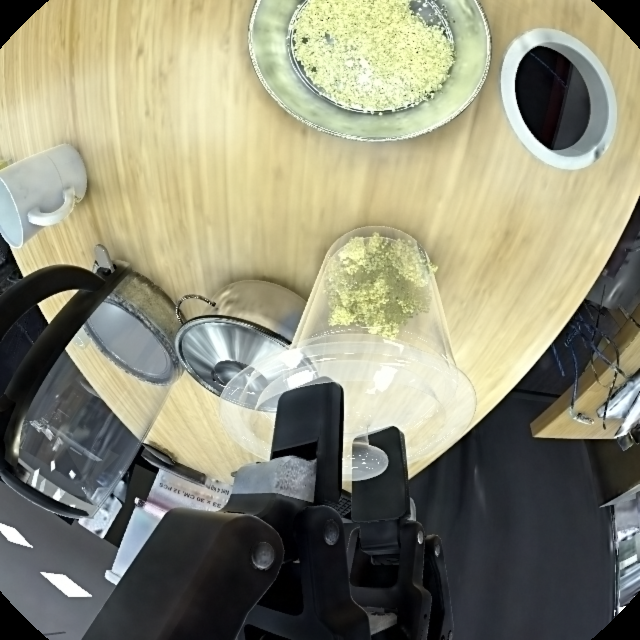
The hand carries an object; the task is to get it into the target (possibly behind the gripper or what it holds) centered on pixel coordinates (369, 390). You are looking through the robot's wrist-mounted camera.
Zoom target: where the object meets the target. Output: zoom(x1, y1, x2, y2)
zoom(80, 120, 460, 500)
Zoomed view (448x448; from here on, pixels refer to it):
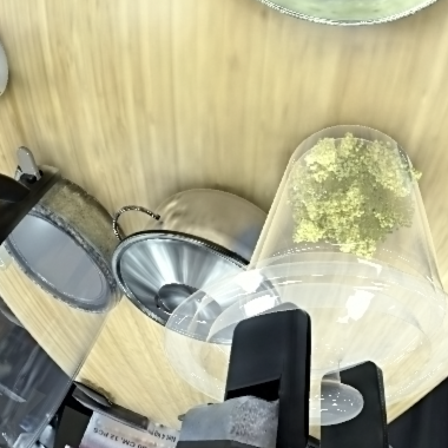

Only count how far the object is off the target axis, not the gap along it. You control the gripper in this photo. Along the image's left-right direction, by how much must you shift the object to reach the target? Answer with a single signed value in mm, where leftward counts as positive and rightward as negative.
-8.7 mm

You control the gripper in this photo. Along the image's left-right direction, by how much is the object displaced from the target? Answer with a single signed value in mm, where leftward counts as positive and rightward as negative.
+8.7 mm

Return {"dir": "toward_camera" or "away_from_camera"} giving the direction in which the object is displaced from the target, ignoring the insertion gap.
{"dir": "toward_camera"}

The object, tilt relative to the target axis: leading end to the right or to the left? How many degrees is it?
left, 9°

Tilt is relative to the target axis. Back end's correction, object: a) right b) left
b
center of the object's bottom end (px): (315, 330)
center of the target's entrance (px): (340, 319)
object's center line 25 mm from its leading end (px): (316, 403)
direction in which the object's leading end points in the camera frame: [0.03, -0.67, 0.74]
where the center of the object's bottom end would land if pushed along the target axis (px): (322, 282)
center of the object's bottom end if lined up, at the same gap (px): (336, 364)
